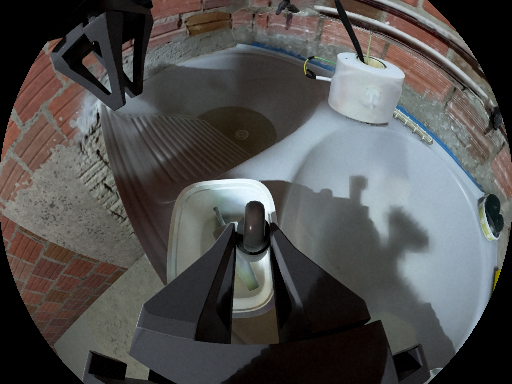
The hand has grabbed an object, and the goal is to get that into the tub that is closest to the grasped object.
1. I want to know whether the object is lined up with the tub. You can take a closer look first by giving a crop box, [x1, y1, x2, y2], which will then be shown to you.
[120, 74, 430, 384]
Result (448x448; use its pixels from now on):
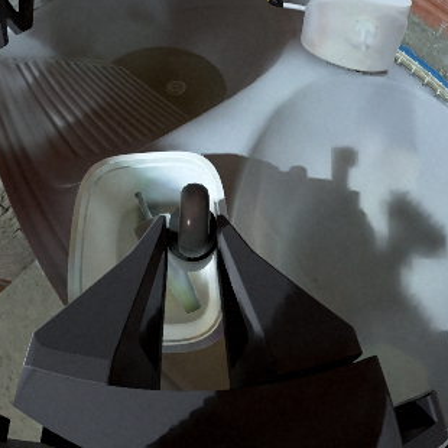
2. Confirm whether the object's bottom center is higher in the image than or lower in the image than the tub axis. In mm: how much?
3 mm lower
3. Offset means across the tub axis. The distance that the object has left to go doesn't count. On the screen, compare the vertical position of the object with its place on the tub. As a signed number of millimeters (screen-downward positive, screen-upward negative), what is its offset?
+3 mm
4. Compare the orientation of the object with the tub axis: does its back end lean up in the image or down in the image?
up
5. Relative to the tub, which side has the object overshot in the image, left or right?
Right
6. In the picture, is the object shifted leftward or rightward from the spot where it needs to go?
It's shifted rightward.
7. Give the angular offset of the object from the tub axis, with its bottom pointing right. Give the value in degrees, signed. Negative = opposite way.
-4
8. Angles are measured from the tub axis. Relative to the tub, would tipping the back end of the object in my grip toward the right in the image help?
No
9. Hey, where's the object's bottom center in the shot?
x=190, y=249
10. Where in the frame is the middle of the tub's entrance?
x=145, y=244
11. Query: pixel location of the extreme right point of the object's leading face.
x=213, y=249
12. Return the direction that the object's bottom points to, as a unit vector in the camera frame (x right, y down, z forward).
[-0.05, 0.56, 0.83]
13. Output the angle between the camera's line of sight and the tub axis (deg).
18
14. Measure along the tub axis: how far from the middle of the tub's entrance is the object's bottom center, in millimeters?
Hard to tell from this far: probably 0 to 6 mm. A closer look would help.
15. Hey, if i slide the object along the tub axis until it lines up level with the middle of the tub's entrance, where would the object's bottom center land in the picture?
x=190, y=251
